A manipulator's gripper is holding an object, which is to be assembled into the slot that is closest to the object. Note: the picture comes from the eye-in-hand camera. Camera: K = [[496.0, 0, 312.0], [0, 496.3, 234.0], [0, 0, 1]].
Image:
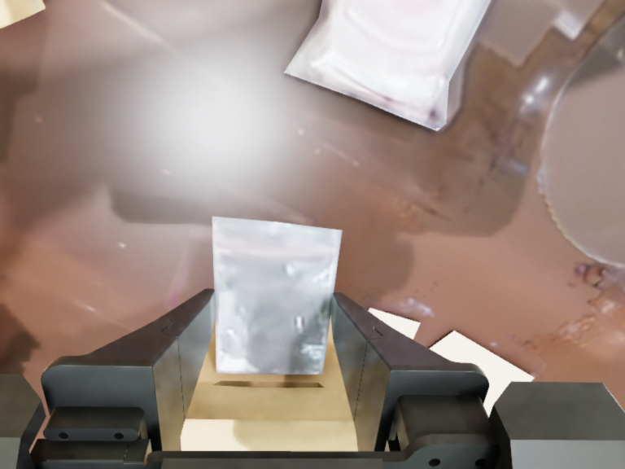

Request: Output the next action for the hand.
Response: Move the object 3 mm to the near side. Then push it straight in.
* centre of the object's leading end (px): (269, 373)
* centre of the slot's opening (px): (268, 384)
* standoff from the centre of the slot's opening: 4 mm
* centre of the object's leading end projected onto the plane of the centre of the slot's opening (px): (269, 379)
